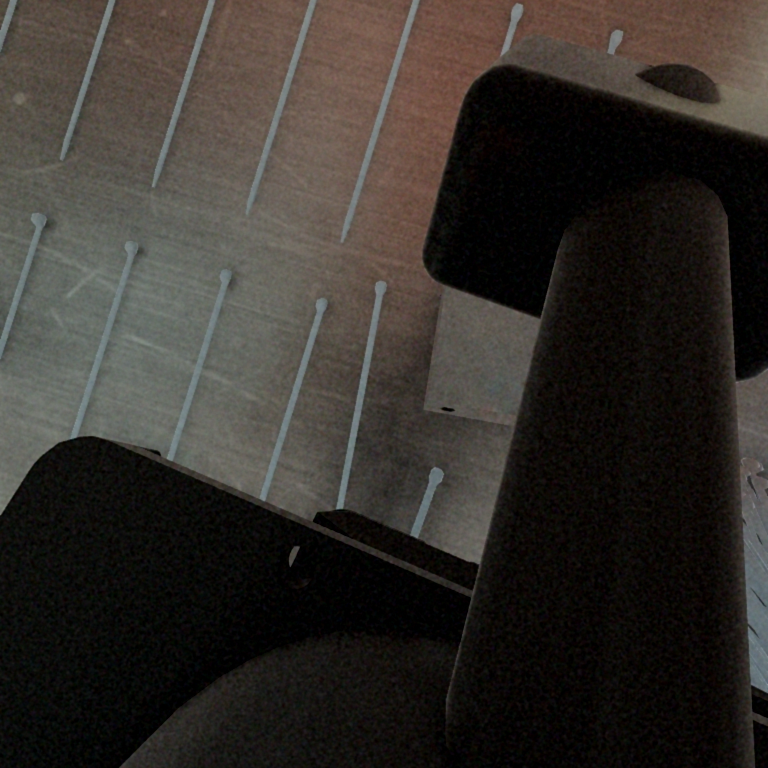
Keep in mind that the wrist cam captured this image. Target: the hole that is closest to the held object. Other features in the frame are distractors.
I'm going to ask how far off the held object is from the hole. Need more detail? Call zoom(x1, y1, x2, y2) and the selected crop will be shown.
zoom(340, 380, 530, 570)
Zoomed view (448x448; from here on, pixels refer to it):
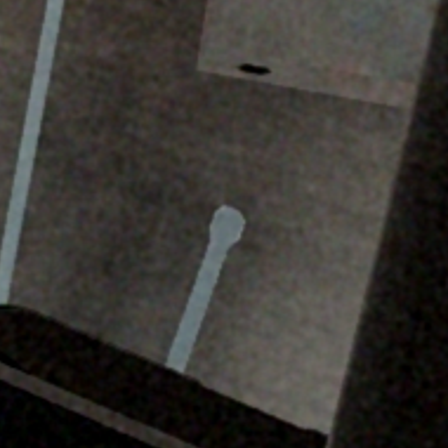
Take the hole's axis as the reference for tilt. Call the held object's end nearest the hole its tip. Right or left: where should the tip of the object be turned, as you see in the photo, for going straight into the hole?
left
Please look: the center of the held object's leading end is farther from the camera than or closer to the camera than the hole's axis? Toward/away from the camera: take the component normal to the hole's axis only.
Farther
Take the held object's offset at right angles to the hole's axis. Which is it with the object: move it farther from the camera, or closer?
Move it closer to the camera, 5.9 mm.
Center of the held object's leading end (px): [233, 208]
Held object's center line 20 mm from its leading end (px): [185, 341]
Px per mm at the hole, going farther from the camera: 1.7
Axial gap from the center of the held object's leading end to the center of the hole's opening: 19.9 mm
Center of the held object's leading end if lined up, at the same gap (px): [235, 204]
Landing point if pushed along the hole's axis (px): [251, 79]
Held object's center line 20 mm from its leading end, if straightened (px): [213, 350]
